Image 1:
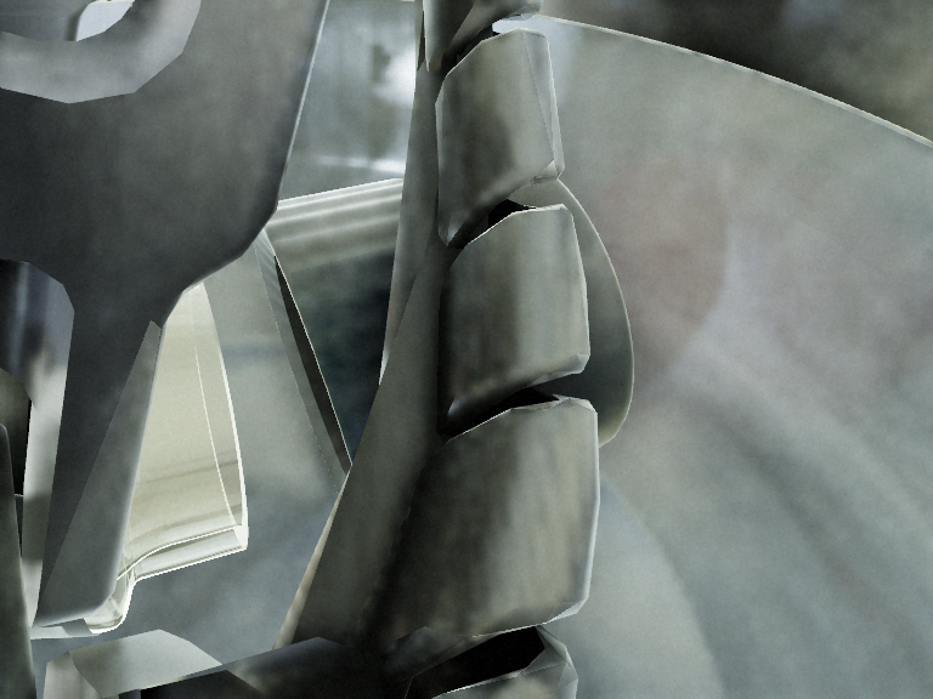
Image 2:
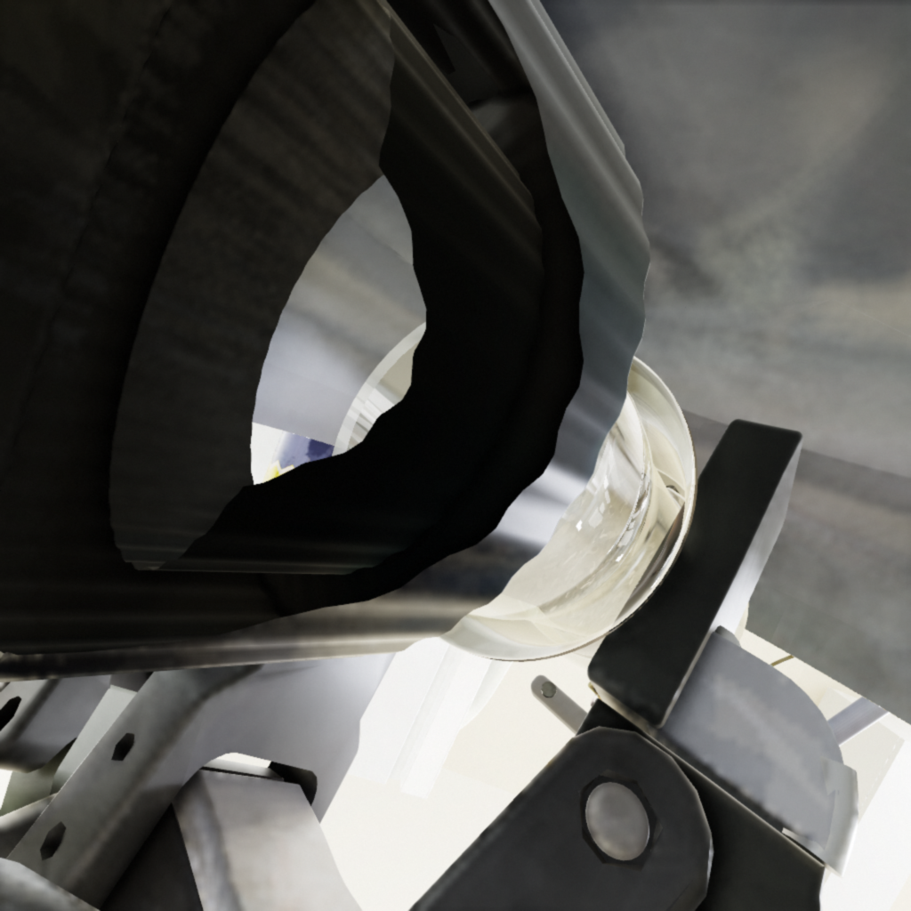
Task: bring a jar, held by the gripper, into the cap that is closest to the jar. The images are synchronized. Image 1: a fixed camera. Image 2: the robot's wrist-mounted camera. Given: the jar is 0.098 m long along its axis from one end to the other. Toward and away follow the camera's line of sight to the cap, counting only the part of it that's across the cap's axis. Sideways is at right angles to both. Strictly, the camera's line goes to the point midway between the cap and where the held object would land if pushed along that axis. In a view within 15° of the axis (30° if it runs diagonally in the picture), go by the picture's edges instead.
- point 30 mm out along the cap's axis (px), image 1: (39, 479)
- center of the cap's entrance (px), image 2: (369, 361)
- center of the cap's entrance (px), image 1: (309, 387)
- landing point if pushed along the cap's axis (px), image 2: (358, 392)
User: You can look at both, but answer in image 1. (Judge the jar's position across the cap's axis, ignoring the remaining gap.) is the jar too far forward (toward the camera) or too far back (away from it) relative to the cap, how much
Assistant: too far forward, 2.1 mm
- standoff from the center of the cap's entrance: 10.5 mm
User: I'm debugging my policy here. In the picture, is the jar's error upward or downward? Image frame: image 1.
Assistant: Upward
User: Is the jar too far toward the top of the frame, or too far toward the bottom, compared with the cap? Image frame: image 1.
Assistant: Too far toward the top
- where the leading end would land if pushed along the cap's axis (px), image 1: (305, 373)
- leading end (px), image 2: (443, 426)
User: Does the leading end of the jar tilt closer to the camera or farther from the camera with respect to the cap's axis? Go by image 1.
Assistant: farther
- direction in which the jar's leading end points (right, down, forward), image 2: [-0.55, -0.40, -0.74]
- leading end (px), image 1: (215, 403)
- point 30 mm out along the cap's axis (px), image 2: (547, 447)
